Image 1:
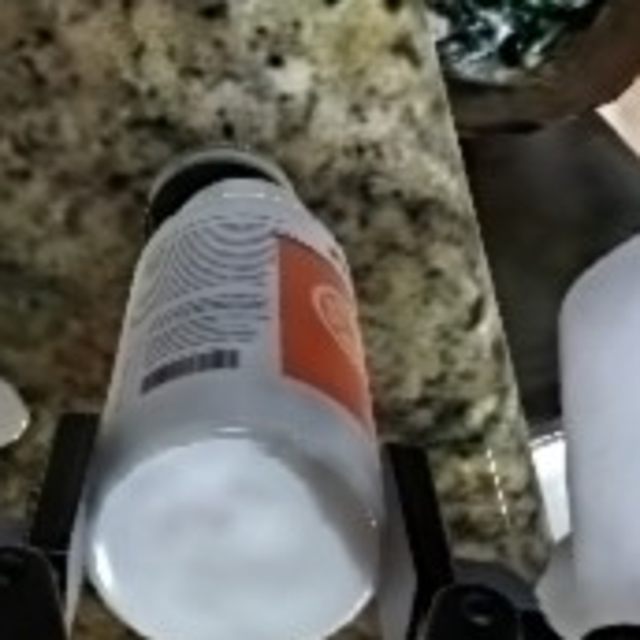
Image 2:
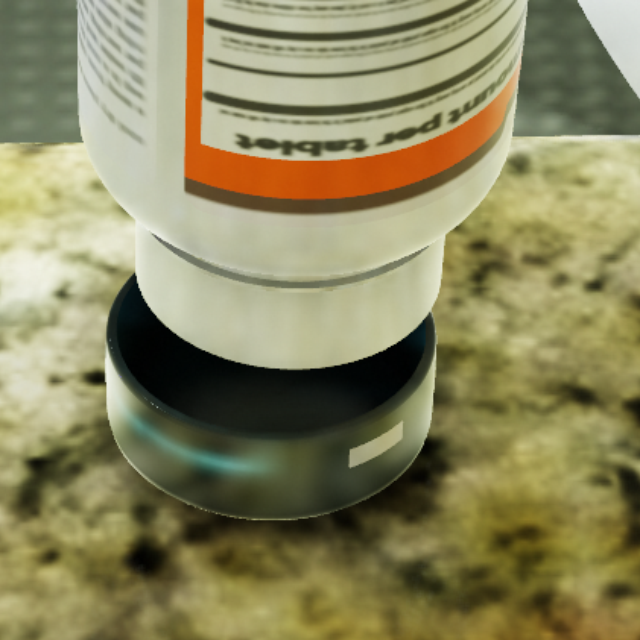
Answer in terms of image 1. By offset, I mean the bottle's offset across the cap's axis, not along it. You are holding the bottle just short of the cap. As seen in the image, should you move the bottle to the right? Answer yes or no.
No
